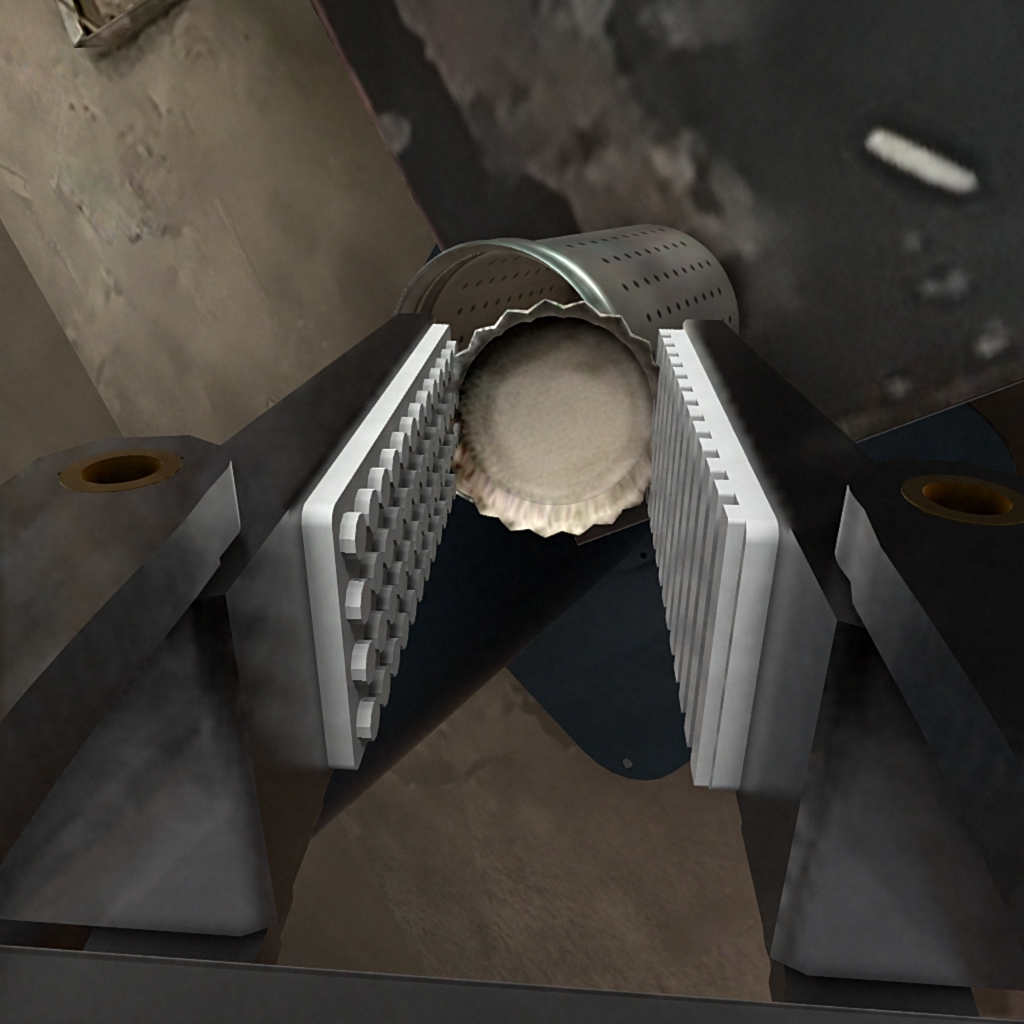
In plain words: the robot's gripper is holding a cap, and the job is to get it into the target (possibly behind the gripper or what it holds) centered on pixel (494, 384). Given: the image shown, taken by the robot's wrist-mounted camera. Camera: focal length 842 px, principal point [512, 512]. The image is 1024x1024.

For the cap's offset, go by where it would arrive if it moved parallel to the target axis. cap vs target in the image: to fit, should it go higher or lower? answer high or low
high
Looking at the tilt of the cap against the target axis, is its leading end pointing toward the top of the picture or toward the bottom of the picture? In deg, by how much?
13° up
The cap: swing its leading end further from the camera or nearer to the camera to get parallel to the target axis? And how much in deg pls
24° nearer
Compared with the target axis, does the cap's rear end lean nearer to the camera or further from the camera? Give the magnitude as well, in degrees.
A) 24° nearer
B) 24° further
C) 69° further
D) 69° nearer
A
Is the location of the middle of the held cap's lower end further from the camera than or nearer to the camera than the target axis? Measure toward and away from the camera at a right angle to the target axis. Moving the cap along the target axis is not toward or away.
Nearer
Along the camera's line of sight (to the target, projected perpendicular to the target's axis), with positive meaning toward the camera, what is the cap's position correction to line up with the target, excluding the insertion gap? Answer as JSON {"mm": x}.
{"mm": -11}
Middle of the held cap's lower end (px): [555, 411]
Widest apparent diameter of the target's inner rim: 271 px
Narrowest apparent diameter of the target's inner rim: 218 px
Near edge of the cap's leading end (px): [646, 361]
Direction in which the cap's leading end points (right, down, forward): [0.07, -0.40, 0.91]
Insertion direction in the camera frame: [0.52, -0.33, 0.78]
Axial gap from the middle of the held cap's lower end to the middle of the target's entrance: 5 mm
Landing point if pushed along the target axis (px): [575, 401]
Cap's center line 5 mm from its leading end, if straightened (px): [534, 421]
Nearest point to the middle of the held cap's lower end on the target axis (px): [471, 393]
